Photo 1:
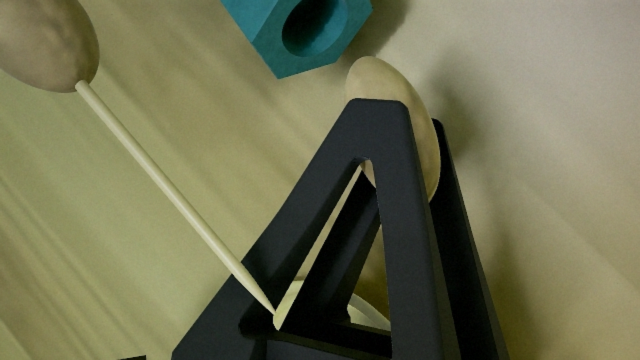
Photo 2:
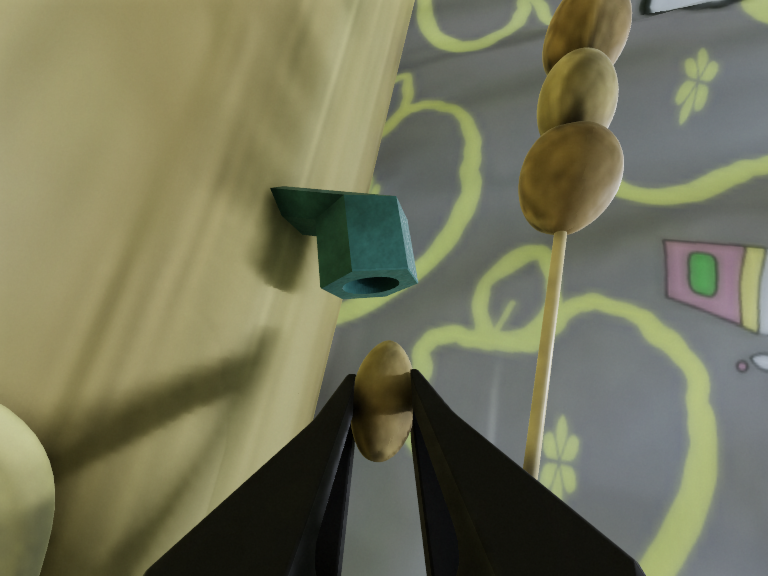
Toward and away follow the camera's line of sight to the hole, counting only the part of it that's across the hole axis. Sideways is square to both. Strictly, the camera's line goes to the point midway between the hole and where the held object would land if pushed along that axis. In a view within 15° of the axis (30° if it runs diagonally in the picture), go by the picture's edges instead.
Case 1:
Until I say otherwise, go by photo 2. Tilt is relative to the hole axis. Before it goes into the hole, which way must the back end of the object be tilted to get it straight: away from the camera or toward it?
The back end must be tilted 20° away from the camera.
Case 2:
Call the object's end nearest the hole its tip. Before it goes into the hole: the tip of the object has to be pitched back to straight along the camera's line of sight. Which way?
Toward the lens
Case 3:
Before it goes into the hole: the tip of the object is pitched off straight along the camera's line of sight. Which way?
Away from the lens
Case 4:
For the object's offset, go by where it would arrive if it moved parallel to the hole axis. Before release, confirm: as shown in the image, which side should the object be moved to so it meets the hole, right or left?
Left
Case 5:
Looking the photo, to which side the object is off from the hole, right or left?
Right
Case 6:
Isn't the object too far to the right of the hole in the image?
Yes
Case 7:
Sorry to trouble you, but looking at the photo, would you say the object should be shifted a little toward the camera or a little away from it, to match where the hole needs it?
toward
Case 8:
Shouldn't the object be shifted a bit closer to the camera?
Yes
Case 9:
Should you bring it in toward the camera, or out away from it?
In toward the camera
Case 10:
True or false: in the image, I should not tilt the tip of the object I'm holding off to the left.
False
